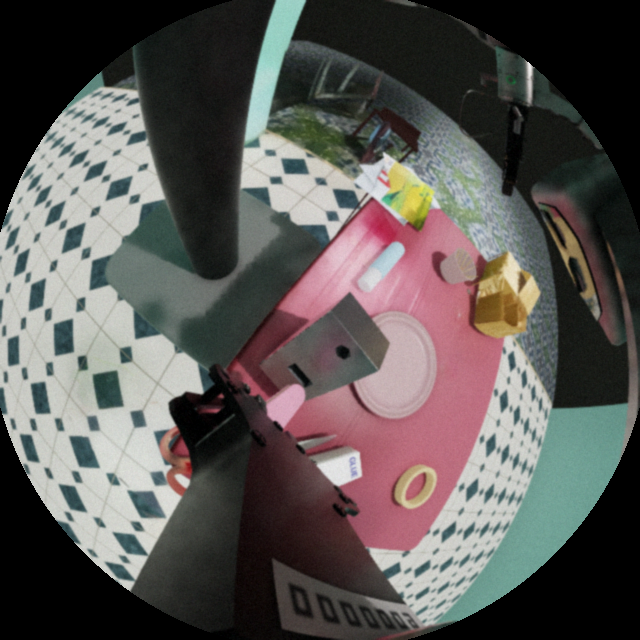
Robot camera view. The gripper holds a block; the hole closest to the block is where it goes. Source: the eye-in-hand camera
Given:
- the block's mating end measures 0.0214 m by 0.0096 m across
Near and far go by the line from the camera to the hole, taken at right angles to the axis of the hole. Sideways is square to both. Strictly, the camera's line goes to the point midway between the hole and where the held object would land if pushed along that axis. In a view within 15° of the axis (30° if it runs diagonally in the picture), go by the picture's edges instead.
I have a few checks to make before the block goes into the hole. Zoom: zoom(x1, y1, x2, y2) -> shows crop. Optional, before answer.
zoom(260, 360, 360, 460)
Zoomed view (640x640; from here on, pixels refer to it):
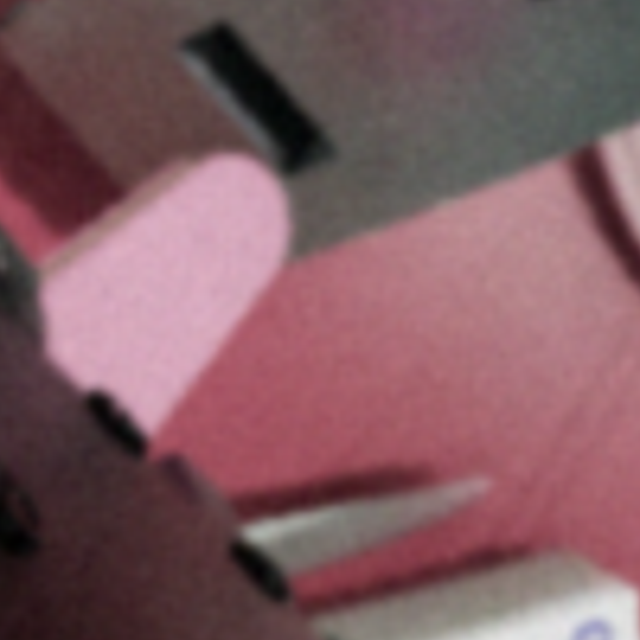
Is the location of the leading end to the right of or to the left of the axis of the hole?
right
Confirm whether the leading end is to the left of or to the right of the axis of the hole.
right
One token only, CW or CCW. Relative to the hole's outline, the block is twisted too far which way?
CW
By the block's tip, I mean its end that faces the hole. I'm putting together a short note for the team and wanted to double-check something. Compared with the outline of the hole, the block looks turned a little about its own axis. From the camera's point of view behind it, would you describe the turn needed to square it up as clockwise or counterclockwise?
Counterclockwise
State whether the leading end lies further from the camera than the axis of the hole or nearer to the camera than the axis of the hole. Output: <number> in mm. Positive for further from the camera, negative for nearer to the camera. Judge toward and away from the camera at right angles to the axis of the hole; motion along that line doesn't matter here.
-5
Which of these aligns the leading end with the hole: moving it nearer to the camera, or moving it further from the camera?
further
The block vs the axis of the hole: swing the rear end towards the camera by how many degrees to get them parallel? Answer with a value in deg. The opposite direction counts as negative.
-1
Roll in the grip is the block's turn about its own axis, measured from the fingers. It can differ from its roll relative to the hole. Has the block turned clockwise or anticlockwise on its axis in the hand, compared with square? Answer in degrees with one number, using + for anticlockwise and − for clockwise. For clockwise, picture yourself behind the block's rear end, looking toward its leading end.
-10
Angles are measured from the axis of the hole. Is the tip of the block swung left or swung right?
It's swung right.
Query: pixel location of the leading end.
[254, 186]
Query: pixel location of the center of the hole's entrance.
[255, 101]
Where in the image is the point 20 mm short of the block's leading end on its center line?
[159, 280]
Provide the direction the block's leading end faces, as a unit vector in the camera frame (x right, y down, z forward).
[0.50, -0.36, 0.78]
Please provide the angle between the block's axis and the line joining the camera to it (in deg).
53
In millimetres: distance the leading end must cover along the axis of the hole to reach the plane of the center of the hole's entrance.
15 mm
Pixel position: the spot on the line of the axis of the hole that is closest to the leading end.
[198, 167]
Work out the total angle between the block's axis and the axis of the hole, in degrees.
5
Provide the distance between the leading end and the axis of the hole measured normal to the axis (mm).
8
